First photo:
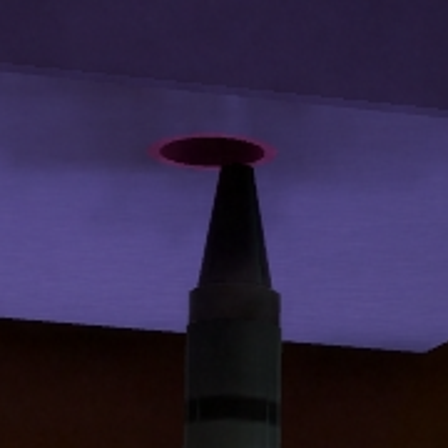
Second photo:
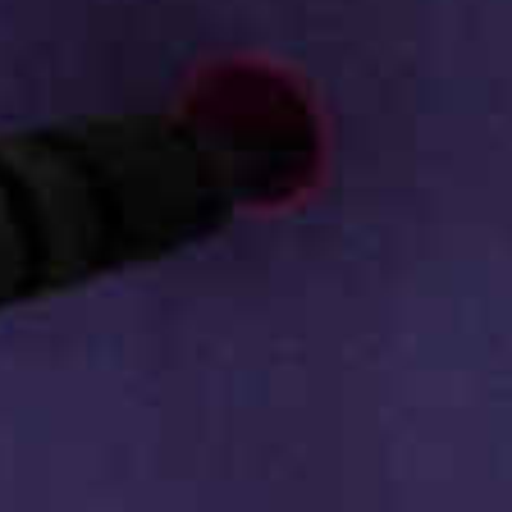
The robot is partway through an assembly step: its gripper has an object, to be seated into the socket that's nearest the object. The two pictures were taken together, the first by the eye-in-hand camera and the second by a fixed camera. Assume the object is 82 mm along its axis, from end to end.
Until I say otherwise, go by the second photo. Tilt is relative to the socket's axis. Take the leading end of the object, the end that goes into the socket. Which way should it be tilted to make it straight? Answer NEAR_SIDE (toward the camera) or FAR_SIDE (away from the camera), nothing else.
NEAR_SIDE
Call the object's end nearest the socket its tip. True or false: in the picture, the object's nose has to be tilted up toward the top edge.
True
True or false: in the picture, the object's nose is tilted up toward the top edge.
False
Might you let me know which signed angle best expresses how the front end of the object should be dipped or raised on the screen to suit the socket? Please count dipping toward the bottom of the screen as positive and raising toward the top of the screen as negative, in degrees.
-5°
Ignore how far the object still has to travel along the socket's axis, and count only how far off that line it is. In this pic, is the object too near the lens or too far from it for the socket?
Too near
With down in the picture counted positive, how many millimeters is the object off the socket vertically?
2 mm
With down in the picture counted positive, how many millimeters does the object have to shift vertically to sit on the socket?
-2 mm
